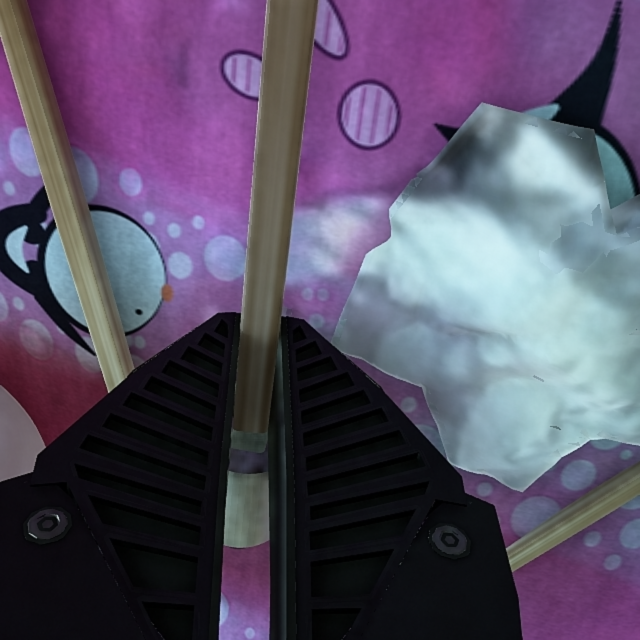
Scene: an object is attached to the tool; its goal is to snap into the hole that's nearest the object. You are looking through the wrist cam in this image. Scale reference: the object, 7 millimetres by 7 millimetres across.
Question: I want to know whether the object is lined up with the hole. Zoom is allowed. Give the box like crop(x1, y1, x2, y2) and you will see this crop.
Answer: crop(170, 320, 320, 470)
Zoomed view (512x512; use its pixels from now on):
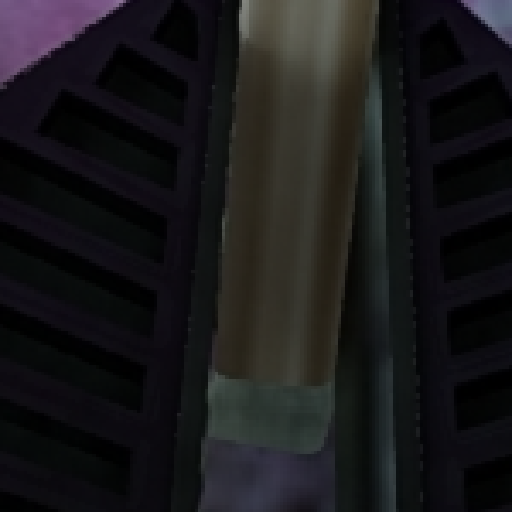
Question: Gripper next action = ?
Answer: Turn the object 6 degrees clockwise, as seen from its back end. Then guide it straight in.
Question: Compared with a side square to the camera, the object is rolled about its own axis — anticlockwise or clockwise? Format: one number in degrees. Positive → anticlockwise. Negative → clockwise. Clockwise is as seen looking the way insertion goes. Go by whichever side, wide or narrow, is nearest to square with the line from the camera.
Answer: -2
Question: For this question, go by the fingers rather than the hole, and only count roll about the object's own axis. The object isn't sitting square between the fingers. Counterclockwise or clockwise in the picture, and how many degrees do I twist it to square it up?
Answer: Counterclockwise, 4°
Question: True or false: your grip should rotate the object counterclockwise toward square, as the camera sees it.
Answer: True
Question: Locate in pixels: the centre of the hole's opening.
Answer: [265, 395]
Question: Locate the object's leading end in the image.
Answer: [274, 366]
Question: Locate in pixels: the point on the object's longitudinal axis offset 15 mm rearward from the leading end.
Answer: [294, 169]
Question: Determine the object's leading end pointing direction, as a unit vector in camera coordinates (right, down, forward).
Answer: [-0.13, 0.81, 0.57]
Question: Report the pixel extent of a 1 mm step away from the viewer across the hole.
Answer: 12.0
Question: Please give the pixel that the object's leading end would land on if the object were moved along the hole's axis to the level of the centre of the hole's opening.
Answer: [271, 395]
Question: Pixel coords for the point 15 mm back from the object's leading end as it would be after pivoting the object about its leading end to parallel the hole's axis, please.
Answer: [295, 168]
